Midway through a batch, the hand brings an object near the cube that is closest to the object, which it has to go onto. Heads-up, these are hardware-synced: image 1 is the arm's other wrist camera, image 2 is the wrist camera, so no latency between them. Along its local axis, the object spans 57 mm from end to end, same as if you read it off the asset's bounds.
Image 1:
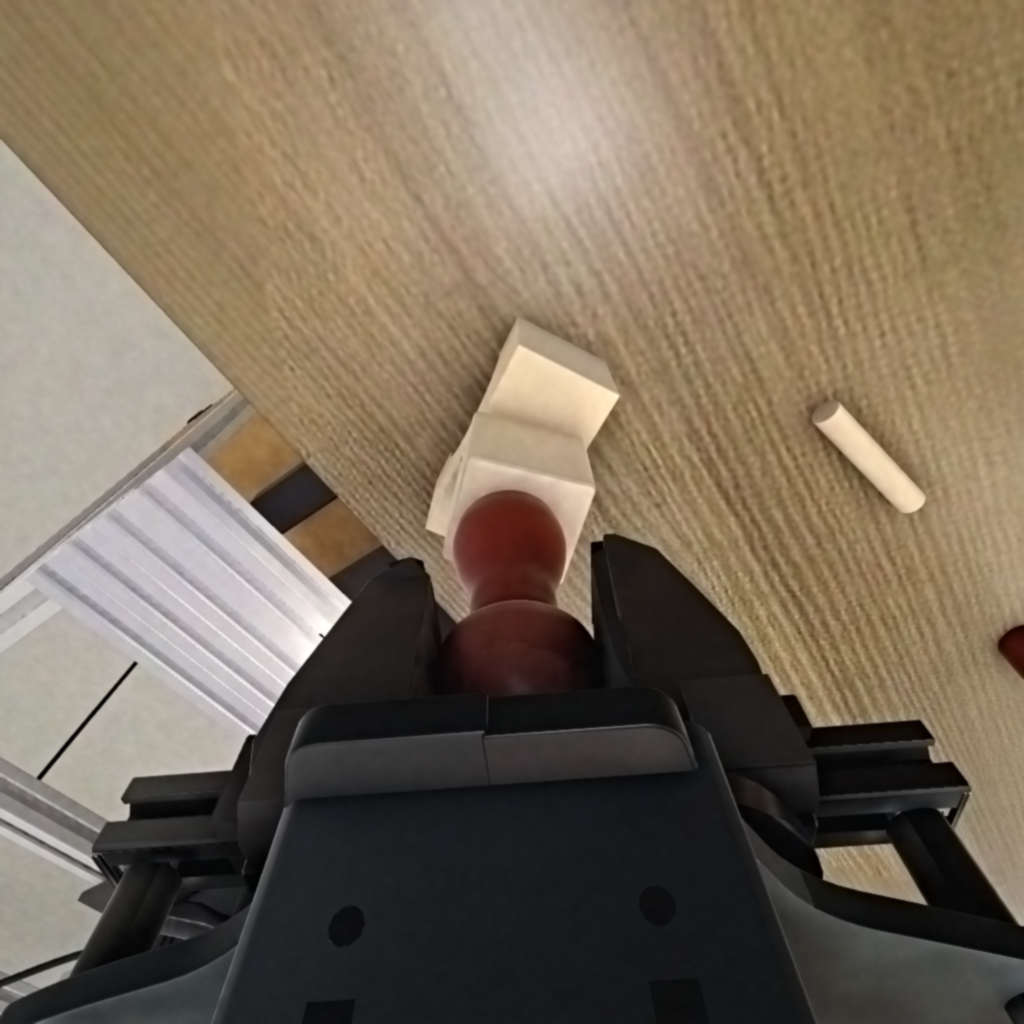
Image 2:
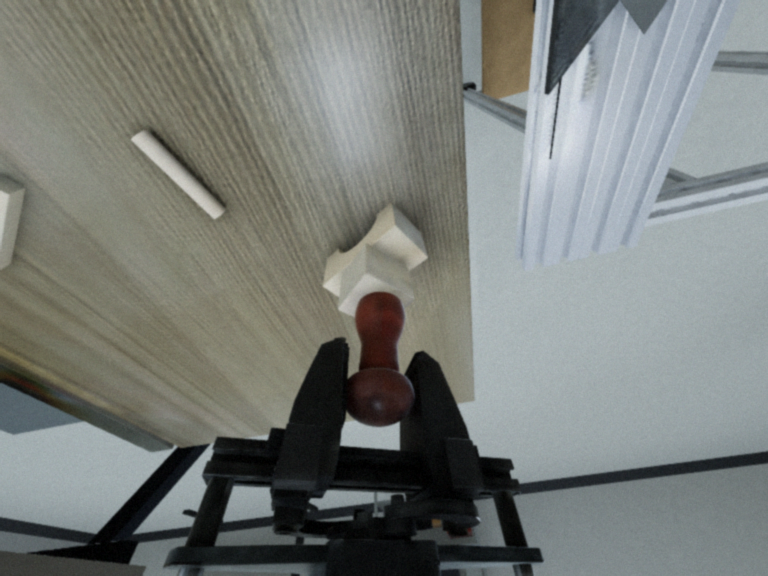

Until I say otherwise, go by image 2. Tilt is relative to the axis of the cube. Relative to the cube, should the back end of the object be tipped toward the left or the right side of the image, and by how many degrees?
Toward the right side, 3.6 degrees

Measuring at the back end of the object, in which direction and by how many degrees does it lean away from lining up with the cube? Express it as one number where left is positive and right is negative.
+3.6°

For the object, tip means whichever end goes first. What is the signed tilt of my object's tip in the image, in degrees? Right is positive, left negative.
3.6°

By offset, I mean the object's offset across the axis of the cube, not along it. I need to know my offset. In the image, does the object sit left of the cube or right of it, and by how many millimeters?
Right of it, 2.4 mm

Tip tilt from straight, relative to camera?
1.6° toward the camera.

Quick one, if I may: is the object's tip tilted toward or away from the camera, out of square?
Toward
